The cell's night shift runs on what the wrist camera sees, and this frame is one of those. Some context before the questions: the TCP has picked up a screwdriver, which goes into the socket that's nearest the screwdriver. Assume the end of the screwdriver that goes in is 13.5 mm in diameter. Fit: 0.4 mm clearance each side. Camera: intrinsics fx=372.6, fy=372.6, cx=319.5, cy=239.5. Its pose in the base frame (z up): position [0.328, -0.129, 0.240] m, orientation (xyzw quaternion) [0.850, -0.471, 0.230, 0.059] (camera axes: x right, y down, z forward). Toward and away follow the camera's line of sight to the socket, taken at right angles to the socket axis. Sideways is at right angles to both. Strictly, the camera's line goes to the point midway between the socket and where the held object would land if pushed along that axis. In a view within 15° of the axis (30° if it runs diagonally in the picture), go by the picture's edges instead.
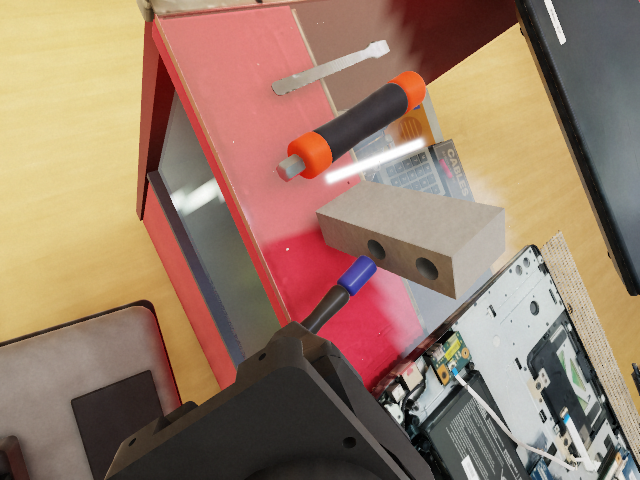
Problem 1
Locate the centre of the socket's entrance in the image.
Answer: x=376, y=249
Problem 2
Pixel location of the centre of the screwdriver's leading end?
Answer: x=369, y=262
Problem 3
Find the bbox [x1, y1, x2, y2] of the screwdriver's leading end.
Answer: [360, 254, 378, 270]
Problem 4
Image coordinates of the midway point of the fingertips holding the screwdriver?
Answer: x=293, y=337
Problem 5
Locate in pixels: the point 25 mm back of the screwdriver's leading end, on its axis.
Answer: x=342, y=291
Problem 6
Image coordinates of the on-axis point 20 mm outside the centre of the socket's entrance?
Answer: x=353, y=267
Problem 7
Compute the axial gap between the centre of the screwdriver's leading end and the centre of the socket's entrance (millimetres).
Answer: 7
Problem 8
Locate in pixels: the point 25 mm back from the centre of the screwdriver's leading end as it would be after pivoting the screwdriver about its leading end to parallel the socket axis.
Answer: x=339, y=286
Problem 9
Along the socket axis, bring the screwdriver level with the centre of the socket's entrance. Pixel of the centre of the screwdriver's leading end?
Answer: x=377, y=255
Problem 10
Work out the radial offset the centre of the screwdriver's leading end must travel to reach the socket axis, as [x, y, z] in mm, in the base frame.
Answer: [1.7, 3.7, 2.3]
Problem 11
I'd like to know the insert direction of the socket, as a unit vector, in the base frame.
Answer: [0.91, -0.42, 0.00]
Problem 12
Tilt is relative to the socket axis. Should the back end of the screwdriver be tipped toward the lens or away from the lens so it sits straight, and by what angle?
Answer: Toward the lens, 5°
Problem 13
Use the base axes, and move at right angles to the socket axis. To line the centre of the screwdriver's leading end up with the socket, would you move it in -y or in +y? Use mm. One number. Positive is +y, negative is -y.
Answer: 4
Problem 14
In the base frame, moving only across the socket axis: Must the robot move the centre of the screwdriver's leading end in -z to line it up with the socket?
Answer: No
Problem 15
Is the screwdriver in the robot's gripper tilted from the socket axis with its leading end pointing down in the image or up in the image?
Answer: Up
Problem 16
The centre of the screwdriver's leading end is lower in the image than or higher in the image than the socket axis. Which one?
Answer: Lower
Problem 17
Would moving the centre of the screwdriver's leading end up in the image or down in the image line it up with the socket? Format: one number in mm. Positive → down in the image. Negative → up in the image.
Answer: -3
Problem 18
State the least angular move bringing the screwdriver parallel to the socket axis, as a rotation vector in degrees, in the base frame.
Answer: [1, 2, -9]
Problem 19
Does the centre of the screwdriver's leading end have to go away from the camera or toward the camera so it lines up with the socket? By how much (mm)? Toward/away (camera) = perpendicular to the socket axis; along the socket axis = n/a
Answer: 3 mm toward
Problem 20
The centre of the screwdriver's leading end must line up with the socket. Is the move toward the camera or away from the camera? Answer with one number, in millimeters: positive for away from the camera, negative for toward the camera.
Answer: -3
